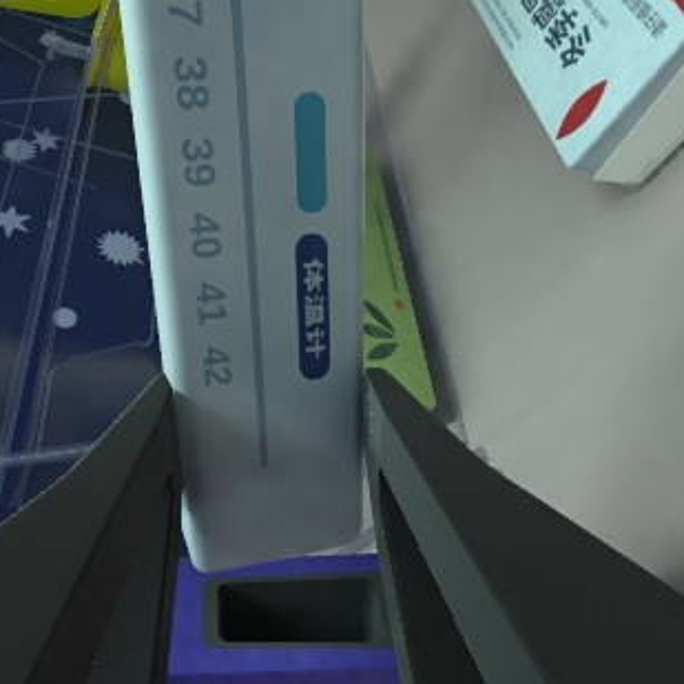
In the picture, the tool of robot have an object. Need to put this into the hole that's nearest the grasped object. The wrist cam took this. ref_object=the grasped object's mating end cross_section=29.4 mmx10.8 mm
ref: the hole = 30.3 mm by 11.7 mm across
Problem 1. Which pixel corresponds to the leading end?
[274, 543]
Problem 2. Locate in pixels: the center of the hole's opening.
[298, 611]
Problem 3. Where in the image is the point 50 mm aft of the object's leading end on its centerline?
[260, 283]
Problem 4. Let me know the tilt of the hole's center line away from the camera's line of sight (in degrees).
28°
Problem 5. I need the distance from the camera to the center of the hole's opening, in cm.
15.7 cm
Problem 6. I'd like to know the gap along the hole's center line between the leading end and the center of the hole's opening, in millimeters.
21.6 mm
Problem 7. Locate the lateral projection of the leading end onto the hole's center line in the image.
[294, 542]
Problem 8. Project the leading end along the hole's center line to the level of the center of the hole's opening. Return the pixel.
[279, 612]
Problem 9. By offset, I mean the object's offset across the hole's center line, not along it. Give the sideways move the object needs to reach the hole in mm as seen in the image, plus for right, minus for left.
+3.4 mm
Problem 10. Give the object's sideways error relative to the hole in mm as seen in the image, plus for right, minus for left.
-3.4 mm
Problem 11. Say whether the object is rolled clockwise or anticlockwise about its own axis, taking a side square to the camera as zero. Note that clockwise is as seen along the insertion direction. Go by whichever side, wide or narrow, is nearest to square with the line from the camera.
anticlockwise
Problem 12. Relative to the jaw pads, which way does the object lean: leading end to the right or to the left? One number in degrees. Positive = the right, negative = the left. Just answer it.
+1
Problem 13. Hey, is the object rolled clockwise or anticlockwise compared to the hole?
anticlockwise
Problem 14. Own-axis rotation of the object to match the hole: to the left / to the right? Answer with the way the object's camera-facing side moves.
left
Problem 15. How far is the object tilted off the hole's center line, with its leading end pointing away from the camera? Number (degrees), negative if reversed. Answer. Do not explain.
-10
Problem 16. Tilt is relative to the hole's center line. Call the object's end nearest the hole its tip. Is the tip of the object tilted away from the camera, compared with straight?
No
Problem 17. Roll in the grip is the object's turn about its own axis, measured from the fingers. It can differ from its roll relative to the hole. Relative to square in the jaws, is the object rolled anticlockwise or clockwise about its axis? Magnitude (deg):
anticlockwise, 15°
